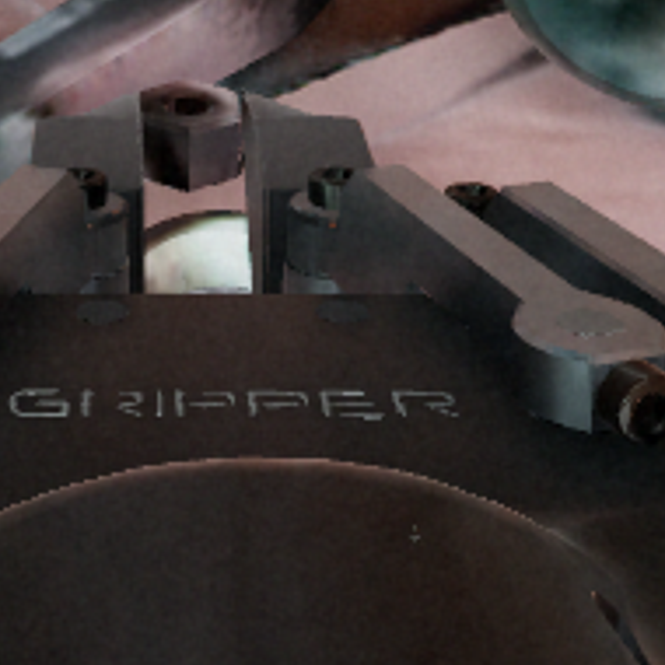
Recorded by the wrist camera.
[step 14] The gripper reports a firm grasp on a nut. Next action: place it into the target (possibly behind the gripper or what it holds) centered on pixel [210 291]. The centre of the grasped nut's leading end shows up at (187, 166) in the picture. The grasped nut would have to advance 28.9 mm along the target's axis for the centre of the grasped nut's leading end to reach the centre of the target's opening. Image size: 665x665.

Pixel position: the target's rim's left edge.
(126, 303)
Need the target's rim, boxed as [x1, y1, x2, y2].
[126, 231, 295, 356]
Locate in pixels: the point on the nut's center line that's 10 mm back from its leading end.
(187, 102)
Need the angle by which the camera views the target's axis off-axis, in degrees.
44.6
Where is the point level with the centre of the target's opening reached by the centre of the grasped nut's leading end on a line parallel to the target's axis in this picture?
(209, 314)
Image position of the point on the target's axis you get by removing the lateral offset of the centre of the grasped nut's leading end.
(188, 144)
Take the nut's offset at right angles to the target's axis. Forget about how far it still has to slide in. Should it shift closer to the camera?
No
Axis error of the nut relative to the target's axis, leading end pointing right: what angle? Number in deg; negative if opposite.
-7.7
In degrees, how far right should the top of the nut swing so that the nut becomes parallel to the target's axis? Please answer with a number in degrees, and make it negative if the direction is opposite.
-7.7
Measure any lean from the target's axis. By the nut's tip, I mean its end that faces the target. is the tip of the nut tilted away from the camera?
no
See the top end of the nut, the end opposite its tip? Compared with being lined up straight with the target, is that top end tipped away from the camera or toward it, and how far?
Away from the camera, 11.1 degrees.
